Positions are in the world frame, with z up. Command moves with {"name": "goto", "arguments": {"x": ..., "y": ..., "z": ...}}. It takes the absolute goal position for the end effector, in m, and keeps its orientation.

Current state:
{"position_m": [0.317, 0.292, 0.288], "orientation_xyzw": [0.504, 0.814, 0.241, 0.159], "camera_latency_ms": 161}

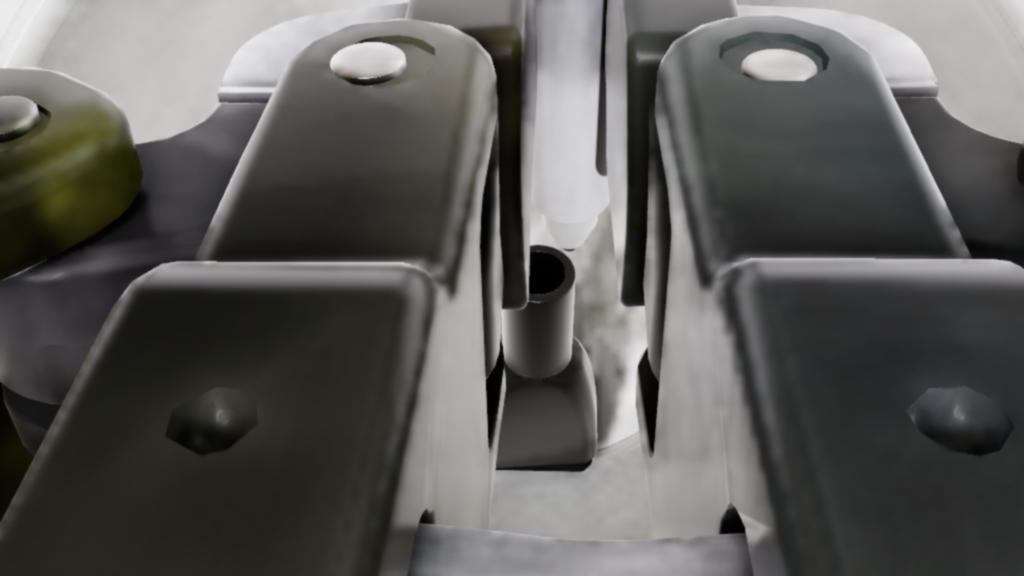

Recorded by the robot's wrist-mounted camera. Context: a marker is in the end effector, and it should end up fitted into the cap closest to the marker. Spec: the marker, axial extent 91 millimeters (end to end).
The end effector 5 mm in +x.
{"name": "goto", "arguments": {"x": 0.322, "y": 0.292, "z": 0.288}}

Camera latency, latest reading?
161 ms
